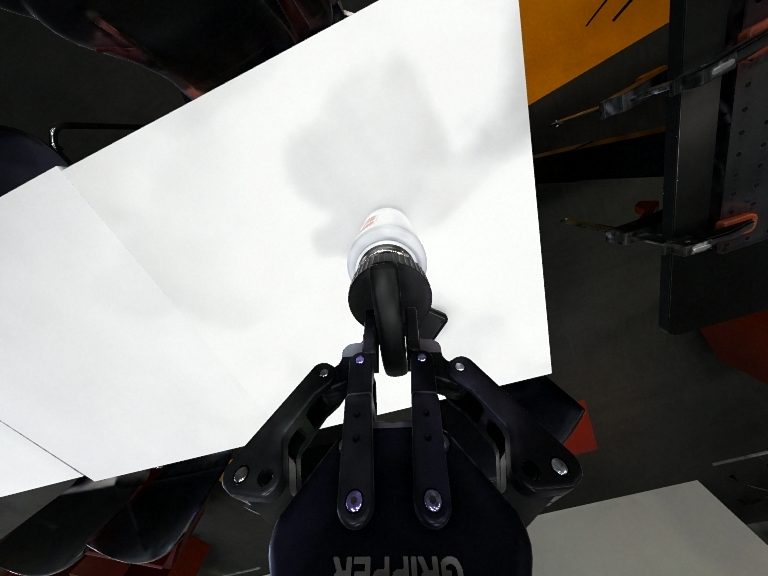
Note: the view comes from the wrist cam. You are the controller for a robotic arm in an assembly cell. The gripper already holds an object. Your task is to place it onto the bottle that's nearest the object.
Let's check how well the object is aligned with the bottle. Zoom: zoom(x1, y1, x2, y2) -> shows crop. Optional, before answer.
zoom(310, 270, 450, 410)
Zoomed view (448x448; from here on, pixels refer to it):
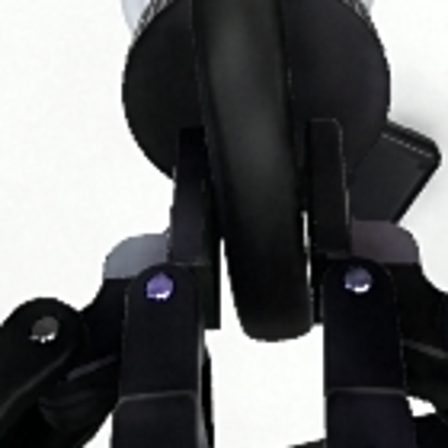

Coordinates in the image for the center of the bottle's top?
[246, 27]

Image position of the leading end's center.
[254, 59]

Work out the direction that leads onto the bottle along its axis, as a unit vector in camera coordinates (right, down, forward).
[0.01, -0.41, 0.91]

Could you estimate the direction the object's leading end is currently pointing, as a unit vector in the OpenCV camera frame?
[0.00, -0.48, 0.88]

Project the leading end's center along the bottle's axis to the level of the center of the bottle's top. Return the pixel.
[254, 30]

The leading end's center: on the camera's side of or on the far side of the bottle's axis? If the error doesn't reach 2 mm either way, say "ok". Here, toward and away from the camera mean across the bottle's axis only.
ok

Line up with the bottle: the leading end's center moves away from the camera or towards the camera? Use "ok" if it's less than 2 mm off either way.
ok

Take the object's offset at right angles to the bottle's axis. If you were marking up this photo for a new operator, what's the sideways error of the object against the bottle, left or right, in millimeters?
Right, 2 mm

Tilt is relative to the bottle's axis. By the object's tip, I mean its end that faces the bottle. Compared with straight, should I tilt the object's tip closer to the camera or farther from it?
Farther from the camera.

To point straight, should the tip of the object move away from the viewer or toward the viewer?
away
